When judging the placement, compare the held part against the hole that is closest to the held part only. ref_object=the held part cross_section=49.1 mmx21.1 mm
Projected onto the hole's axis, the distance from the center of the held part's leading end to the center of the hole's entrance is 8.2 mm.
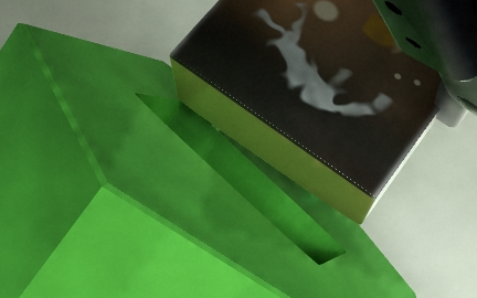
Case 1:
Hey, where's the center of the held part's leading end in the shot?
(269, 146)
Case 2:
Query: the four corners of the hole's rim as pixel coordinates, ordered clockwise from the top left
(131, 92), (186, 101), (348, 251), (317, 266)
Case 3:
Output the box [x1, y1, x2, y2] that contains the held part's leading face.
[167, 54, 375, 228]
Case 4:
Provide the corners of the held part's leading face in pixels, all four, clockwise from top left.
(167, 54), (375, 199), (359, 228), (177, 100)
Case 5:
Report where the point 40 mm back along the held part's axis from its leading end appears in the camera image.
(375, 15)
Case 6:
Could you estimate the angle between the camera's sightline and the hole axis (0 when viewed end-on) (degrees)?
74°
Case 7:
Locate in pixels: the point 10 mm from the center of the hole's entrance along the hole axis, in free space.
(275, 140)
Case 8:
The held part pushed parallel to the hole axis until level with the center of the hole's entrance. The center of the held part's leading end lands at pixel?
(245, 176)
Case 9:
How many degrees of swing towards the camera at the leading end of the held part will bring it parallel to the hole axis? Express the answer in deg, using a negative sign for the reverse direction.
-32
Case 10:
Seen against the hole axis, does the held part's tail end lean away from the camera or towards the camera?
away
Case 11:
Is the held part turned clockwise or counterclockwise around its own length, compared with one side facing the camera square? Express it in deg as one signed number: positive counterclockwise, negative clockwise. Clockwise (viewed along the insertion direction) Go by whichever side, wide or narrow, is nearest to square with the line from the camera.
-12
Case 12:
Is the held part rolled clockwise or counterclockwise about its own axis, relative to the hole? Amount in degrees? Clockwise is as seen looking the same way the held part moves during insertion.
counterclockwise, 5°
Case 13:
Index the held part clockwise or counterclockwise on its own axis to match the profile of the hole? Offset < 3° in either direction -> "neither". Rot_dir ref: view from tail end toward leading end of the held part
clockwise
